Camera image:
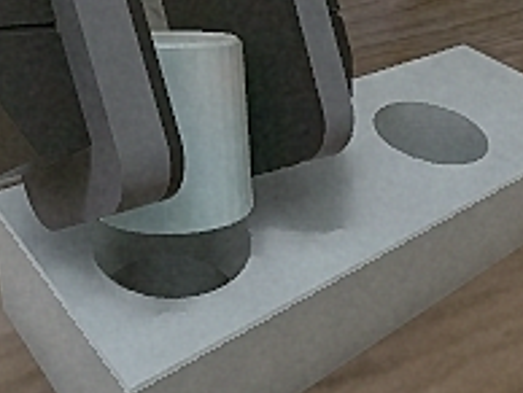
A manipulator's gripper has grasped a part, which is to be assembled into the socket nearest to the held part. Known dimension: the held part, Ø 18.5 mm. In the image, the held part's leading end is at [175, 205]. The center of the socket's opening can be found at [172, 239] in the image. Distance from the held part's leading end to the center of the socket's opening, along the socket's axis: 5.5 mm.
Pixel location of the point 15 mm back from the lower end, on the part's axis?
[171, 81]
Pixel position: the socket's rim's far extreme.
[175, 191]
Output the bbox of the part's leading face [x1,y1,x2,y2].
[96, 182, 252, 234]
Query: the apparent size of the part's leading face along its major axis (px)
156 px
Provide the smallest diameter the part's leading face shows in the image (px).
51 px
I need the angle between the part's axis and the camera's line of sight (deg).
71°
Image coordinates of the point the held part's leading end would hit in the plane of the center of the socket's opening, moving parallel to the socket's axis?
[173, 239]
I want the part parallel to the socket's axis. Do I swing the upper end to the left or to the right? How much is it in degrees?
Right, 4°
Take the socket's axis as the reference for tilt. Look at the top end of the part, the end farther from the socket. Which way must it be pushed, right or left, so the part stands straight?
Right
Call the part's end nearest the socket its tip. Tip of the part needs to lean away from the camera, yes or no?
Yes
